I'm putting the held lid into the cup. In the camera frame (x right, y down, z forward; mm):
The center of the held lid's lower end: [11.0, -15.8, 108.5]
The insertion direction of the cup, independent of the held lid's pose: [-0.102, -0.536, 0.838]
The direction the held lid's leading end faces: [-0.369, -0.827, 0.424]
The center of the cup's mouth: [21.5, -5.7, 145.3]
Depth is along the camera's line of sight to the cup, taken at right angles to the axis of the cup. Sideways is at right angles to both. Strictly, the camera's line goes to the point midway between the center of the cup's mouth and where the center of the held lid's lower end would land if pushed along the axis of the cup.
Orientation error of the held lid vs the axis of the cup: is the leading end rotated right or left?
left
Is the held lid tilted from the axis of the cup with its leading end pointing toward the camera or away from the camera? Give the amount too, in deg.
toward, 33 degrees
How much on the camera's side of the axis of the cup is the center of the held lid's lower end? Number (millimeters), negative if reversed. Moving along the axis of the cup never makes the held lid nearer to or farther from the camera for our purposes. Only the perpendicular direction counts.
+31.2
